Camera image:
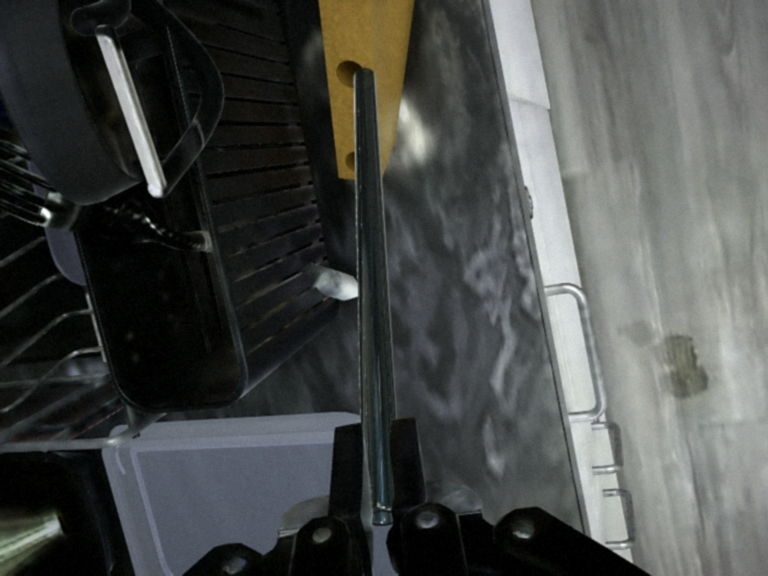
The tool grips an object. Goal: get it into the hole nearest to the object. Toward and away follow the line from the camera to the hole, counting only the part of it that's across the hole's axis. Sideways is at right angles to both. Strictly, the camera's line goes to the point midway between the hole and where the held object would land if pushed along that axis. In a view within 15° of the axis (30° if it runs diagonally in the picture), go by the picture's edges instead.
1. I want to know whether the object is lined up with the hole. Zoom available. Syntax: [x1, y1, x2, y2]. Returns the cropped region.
[310, 30, 420, 140]
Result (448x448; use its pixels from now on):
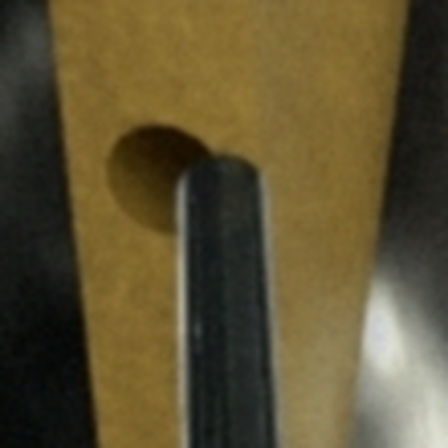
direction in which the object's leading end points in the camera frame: [-0.04, -0.73, 0.68]
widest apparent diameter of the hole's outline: 125 px
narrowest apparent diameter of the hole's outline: 104 px
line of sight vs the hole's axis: 34 deg
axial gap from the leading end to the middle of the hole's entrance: 2.6 mm
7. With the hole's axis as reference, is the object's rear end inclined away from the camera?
no
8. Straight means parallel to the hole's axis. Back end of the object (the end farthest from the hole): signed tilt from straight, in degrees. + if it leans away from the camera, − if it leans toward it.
-7°
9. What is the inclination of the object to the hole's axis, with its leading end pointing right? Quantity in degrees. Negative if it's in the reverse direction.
-13
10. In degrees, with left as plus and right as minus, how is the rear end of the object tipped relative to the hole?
-13°
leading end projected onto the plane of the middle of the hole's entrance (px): x=228, y=182
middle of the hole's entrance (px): x=165, y=180
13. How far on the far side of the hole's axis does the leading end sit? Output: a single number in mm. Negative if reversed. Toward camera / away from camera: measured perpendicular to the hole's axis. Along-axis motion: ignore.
-3.5
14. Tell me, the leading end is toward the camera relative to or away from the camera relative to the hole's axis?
toward
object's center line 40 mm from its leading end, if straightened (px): x=133, y=398
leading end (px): x=222, y=194
